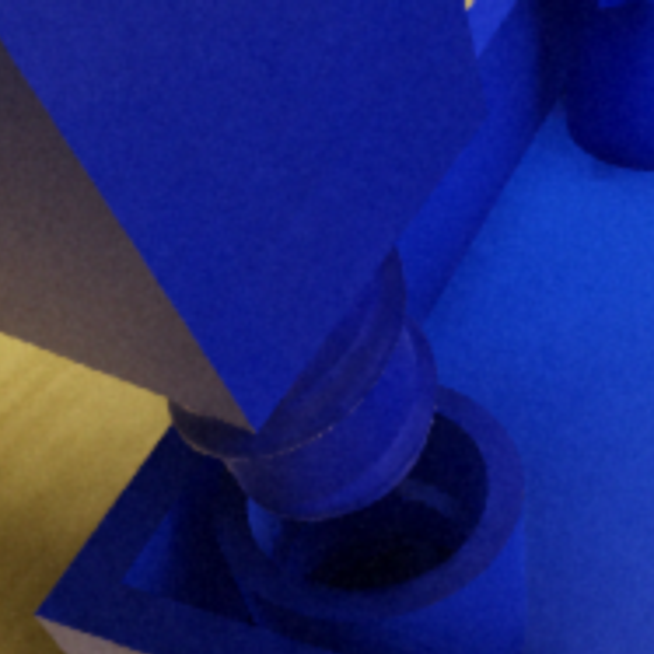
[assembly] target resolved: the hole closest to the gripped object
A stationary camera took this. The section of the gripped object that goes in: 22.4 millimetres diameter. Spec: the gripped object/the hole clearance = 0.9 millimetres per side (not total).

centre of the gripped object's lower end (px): (333, 436)
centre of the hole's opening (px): (367, 489)
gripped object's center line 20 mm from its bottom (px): (246, 275)
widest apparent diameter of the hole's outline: 244 px
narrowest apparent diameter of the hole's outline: 185 px
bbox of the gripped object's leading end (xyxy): [236, 352, 433, 527]
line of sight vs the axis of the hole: 41 degrees
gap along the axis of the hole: 6.1 mm
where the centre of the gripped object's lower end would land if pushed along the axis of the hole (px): (344, 478)

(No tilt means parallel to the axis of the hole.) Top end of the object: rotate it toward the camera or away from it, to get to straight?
Away

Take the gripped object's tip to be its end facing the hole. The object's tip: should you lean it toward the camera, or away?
toward

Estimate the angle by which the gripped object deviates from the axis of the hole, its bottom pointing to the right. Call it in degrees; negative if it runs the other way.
+10

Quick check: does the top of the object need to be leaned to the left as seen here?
No.

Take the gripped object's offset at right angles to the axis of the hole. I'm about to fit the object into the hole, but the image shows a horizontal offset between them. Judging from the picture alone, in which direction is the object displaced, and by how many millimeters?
Left, 2.0 mm.

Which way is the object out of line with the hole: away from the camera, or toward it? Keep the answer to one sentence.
It is out of line away from the camera.
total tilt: 10 degrees
